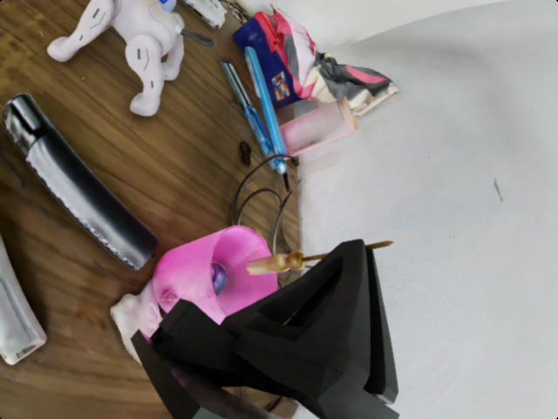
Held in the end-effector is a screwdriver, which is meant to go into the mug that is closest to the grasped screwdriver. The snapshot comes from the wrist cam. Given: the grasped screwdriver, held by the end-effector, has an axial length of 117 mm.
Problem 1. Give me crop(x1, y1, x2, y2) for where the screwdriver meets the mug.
crop(150, 180, 330, 360)
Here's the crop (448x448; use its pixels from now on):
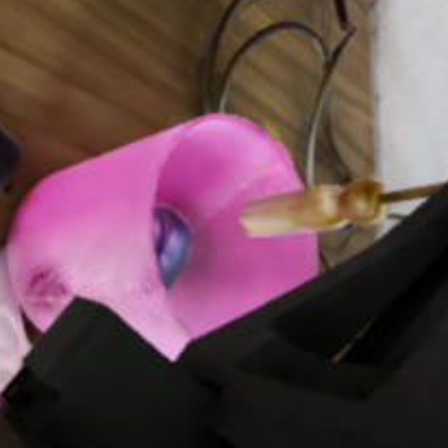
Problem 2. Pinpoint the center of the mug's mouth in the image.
(245, 237)
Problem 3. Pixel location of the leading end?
(250, 218)
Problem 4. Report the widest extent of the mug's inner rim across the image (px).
243 px
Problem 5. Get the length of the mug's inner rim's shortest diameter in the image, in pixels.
158 px
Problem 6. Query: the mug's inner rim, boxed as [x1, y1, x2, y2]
[153, 119, 314, 359]
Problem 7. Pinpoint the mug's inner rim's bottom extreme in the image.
(268, 355)
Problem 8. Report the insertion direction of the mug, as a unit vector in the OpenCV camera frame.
[-0.83, 0.28, 0.48]
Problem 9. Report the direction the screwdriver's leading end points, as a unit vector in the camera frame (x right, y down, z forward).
[-0.67, 0.26, 0.69]
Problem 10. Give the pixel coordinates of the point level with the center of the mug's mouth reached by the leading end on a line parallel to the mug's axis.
(243, 220)
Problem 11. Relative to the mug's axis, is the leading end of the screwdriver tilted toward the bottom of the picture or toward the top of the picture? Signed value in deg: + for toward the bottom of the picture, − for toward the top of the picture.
-1.8
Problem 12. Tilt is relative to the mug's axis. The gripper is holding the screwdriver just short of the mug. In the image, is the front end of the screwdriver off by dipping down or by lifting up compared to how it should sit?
up
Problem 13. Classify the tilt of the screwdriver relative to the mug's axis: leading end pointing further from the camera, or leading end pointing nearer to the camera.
Further
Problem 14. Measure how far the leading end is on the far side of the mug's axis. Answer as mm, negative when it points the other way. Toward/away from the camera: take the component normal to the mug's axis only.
0.3
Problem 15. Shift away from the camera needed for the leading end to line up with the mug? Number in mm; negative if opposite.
-0.3
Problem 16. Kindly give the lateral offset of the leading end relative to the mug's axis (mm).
5.7 mm
